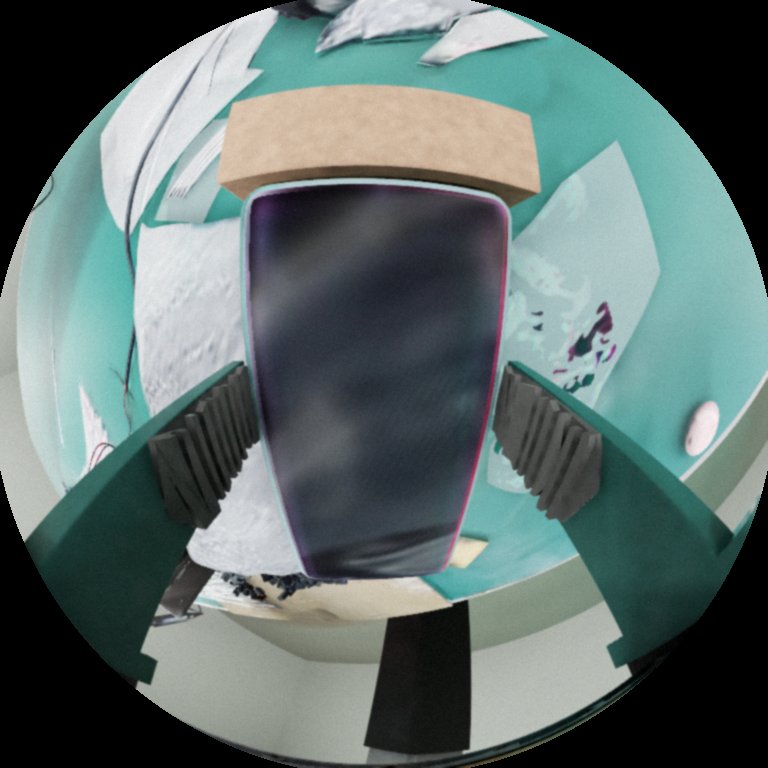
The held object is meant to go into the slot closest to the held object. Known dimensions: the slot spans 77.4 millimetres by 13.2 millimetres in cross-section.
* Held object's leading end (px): (379, 182)
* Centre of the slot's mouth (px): (379, 184)
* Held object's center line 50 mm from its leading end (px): (376, 356)
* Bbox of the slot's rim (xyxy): [266, 184, 490, 201]
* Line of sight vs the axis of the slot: 66°
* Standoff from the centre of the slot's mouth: 9 mm
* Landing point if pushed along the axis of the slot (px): (380, 156)
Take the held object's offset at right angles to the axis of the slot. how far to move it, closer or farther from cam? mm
farther, 21 mm
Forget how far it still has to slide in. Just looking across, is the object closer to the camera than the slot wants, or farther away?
closer
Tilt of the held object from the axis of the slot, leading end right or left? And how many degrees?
0°
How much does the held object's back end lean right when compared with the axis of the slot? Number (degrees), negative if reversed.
0
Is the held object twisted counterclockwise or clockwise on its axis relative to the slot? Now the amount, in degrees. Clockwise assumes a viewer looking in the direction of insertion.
Clockwise, 1°
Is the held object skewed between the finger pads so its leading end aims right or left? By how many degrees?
0°
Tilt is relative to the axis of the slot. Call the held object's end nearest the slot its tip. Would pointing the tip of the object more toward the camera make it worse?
Yes
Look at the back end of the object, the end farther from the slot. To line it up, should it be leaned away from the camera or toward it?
Toward it
